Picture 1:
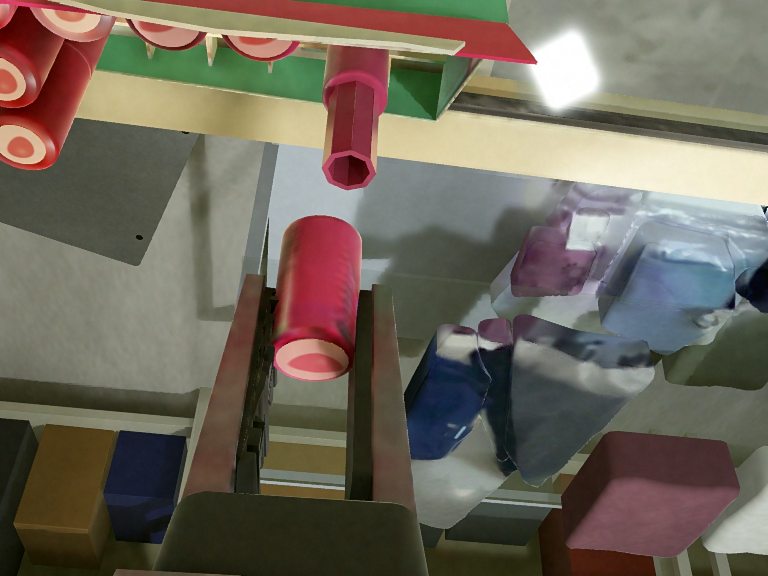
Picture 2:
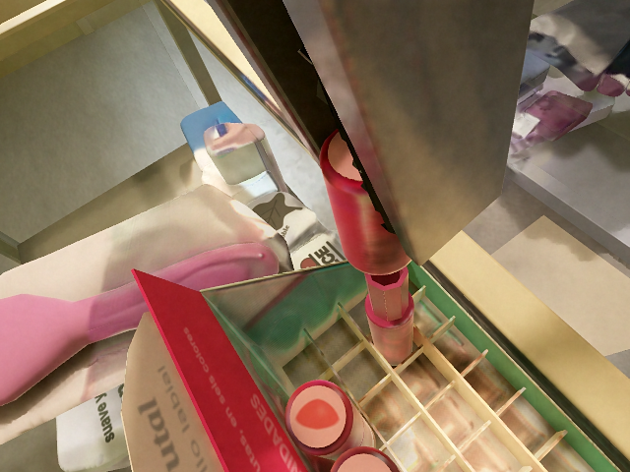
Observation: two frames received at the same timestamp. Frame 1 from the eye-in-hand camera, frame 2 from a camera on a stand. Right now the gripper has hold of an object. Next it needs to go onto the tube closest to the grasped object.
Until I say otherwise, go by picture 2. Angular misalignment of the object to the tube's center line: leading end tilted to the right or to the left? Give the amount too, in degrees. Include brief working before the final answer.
Leading end at [379, 242]
10 mm back along its center line: [376, 217]
If it were straight, that would be at [376, 218]
The difference has a component of 0.3 px to the right
At about 4.92 px/mm, that's 0.3 / 4.92 = 0.1 mm
Its back end leans asin(0.1 / 10) = 1° that way, so its leading end points to the left
Answer: left, 1 degree
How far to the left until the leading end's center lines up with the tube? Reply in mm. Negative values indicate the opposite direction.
-0.7
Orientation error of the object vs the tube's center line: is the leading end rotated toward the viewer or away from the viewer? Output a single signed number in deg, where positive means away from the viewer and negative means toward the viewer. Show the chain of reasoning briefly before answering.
Leading end at [379, 242]
10 mm back along its center line: [376, 217]
If it were straight, that would be at [376, 218]
The difference has a component of 0.8 px away from the viewer
At about 4.05 px/mm, that's 0.8 / 4.05 = 0.2 mm
Its back end leans asin(0.2 / 10) = 1° that way, so its leading end points toward the viewer
Answer: -1
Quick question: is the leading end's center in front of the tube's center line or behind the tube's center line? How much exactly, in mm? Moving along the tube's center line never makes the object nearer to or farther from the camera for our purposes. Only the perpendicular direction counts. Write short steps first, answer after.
Picture 2: leading end at [379, 242], tube at [385, 270]
Picture 1: leading end at [322, 241], tube at [349, 170]
Let g be the gap along the axis, d the offset away from picture 2's camera, and s the offset to the right in picture 2
s ≈ -0.7 mm
In picture 2 it looks 6.4 mm out along the axis: 0.44 g + 0.9 d + 0.01 s = 6.4
In picture 1 it looks 15.2 mm out along the axis: 0.68 g + 0.43 d + 0.6 s = 15.2
Solving: g = 26.7 mm, d = -6.0 mm
Answer: in front, 6.0 mm
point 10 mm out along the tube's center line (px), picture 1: [346, 200]
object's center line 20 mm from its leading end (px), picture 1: [315, 317]
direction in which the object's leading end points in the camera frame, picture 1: [0.02, -0.78, 0.62]
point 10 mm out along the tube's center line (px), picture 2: [383, 254]
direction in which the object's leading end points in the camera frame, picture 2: [0.19, 0.53, 0.83]
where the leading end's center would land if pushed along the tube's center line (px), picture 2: [385, 289]
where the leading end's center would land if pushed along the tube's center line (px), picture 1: [330, 156]
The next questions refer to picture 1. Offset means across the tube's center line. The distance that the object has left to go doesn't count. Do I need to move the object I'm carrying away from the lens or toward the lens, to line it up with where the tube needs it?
I need to move it away from the lens.
